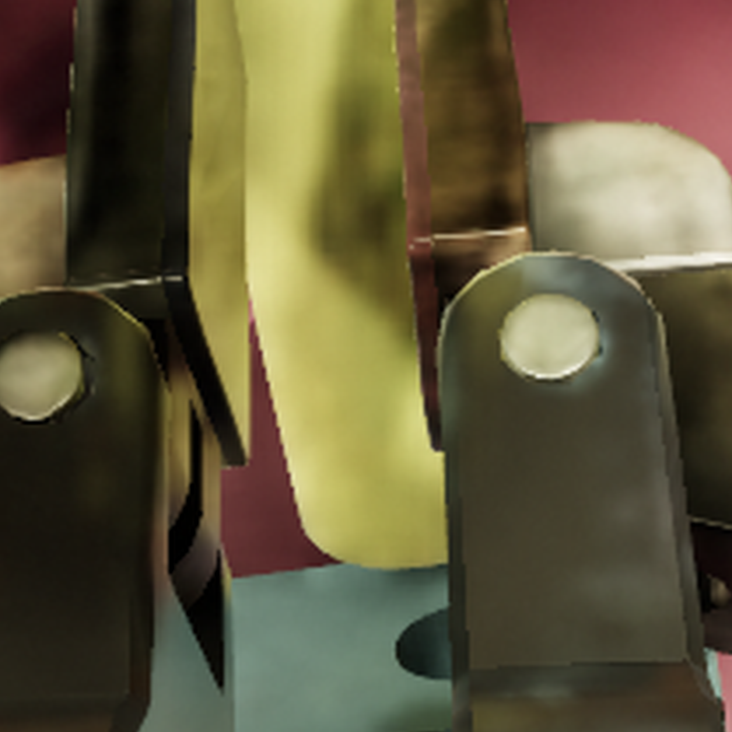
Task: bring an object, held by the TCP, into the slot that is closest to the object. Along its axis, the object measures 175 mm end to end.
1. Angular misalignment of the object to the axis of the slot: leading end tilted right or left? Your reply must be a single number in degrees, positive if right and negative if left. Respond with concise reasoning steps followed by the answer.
Leading end at [416, 556]
50 mm back along its center line: [347, 166]
If it were straight, that would be at [304, 149]
The difference has a component of 38.1 px right
At about 12.92 px/mm, that's 38.1 / 12.92 = 2.9 mm
Its rear end leans asin(2.9 / 50) = 3° that way, so its leading end points left
Final answer: -3
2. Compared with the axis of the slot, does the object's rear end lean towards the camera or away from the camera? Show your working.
If it were straight, the object would be seen about 41° from end-on
It's seen about 37° from end-on
Its rear end leans 41 - 37 = 4° towards the camera, so its leading end points away from the camera
Final answer: towards
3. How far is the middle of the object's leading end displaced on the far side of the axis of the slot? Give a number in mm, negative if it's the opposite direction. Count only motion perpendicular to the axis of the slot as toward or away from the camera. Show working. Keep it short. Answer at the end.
Leading end at [416, 556], slot at [505, 635]
Gap along the axis ≈ 3.0 mm
Pushed straight in, it lands at [421, 575]
Its miss has a component of 78.6 px away from the camera
Scale that way ≈ 8.04 px/mm
Offset = 78.6 / 8.04 = 9.8 mm
Final answer: 9.8
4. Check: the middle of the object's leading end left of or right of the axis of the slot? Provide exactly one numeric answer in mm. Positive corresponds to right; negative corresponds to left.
-6.4
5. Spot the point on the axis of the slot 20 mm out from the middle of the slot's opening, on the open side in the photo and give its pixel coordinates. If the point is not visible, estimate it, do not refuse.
[473, 496]
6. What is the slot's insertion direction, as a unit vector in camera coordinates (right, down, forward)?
[0.15, 0.67, 0.73]
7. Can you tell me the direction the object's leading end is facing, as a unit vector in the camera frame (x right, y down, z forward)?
[0.08, 0.63, 0.77]
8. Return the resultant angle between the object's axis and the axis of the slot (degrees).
5°
